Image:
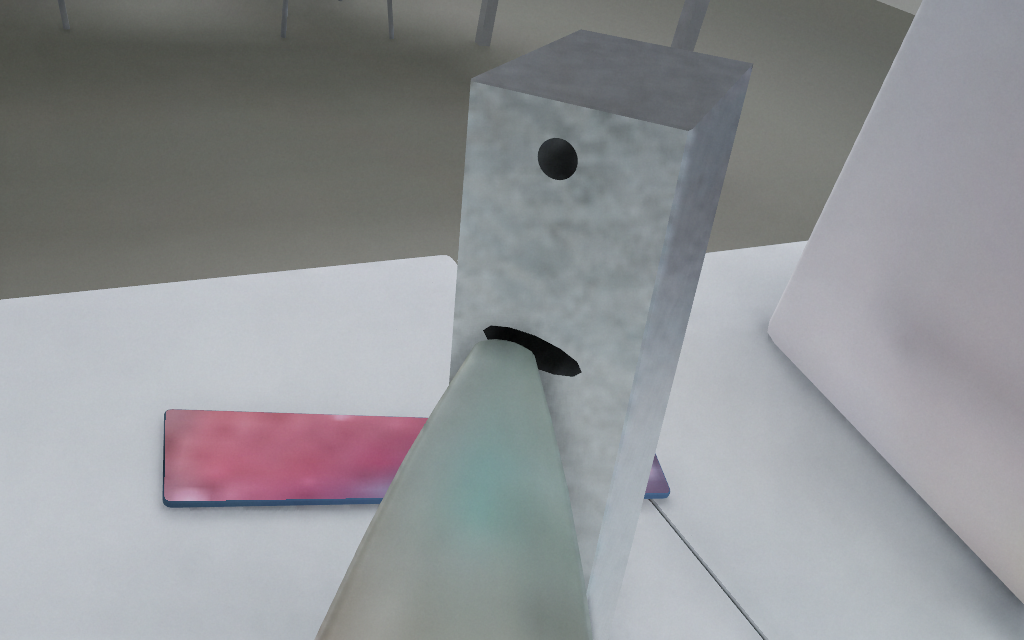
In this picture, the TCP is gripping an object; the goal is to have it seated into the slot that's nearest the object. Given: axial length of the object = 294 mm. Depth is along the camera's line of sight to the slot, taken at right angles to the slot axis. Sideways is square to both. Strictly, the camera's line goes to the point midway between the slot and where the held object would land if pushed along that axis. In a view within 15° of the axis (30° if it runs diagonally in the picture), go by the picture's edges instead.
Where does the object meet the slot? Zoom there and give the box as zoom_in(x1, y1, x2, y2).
zoom_in(180, 0, 800, 620)
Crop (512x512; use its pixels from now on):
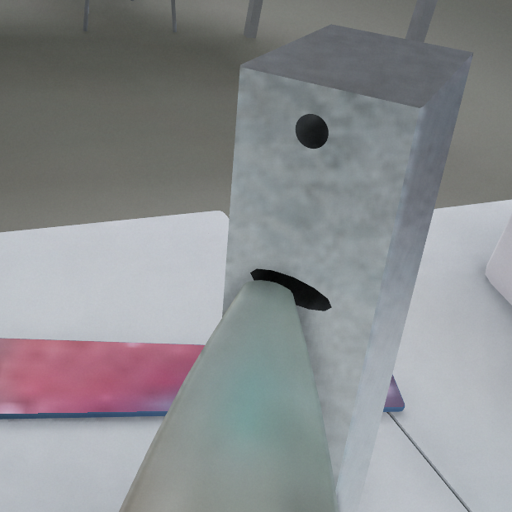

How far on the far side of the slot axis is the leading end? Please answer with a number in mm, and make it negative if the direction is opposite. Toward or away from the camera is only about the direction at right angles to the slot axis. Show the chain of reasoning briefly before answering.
Leading end at (268, 285), slot at (290, 289)
Gap along the axis ≈ 3.6 mm
Pushed straight in, it lands at (279, 273)
Its miss has a component of 5.0 px towards the camera
Scale that way ≈ 5.42 px/mm
Offset = 5.0 / 5.42 = 0.9 mm
=> -0.9

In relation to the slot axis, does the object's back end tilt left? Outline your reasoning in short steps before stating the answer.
Leading end at (268, 285)
30 mm back along its center line: (244, 443)
If it were straight, that would be at (148, 418)
The difference has a component of 88.3 px right
At about 9.66 px/mm, that's 88.3 / 9.66 = 9.1 mm
Its back end leans asin(9.1 / 30) = 18° that way, so its leading end points left
=> no

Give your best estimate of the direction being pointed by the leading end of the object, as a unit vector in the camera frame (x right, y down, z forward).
[0.08, -0.51, 0.85]
